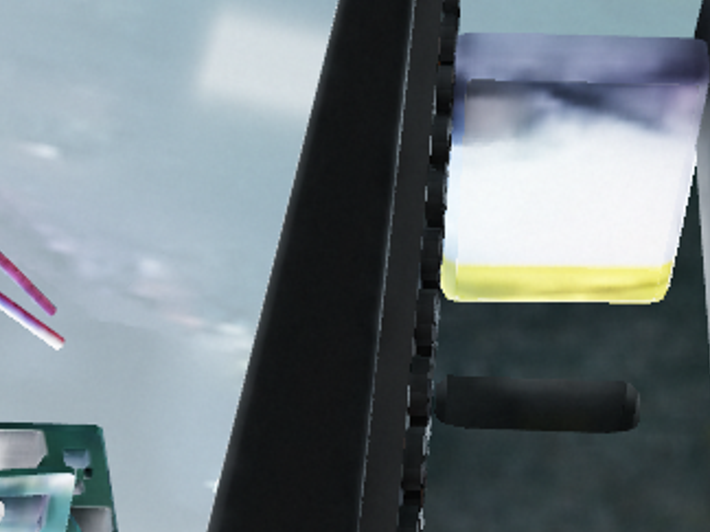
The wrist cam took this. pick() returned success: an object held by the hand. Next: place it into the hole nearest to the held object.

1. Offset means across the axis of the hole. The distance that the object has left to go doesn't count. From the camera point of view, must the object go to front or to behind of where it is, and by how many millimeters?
To behind, 3.4 mm
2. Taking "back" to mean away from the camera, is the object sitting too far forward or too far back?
too far forward
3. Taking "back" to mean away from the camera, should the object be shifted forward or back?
back
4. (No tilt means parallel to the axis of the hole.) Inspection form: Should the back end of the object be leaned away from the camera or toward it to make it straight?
The back end should be leaned 1.8° away from the camera.
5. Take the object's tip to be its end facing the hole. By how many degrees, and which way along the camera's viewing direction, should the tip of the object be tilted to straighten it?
1.8° toward the camera
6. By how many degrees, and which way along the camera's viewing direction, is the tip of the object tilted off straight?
1.8° away from the camera
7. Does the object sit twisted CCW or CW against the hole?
It sits twisted 1.7° CCW.
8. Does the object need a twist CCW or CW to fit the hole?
It needs a 1.7° twist CW.
